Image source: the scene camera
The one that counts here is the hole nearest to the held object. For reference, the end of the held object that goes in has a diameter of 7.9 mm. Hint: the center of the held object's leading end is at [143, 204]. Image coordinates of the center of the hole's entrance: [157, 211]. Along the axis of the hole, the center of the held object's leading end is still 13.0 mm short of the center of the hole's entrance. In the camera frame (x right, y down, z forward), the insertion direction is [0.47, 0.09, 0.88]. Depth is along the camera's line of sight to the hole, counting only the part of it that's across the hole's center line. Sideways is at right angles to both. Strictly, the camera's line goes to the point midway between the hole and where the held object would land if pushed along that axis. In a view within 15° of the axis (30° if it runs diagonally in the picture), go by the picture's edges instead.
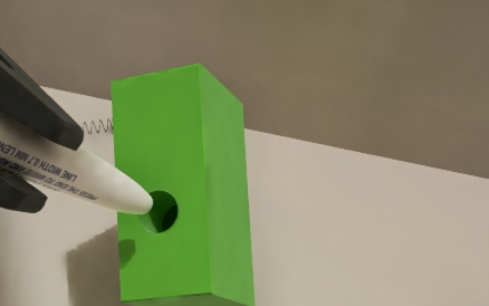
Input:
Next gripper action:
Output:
Tilt the held object's back end 3° towards the camera, pivoting on its leading end. Shift the held object 1.8 mm away from the camera. Then slide it straight in.
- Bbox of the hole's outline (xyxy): [137, 190, 178, 233]
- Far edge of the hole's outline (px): [139, 203]
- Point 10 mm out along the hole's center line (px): [141, 203]
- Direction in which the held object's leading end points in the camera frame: [0.51, 0.10, 0.86]
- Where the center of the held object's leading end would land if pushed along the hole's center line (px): [164, 214]
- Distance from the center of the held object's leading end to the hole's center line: 1.9 mm
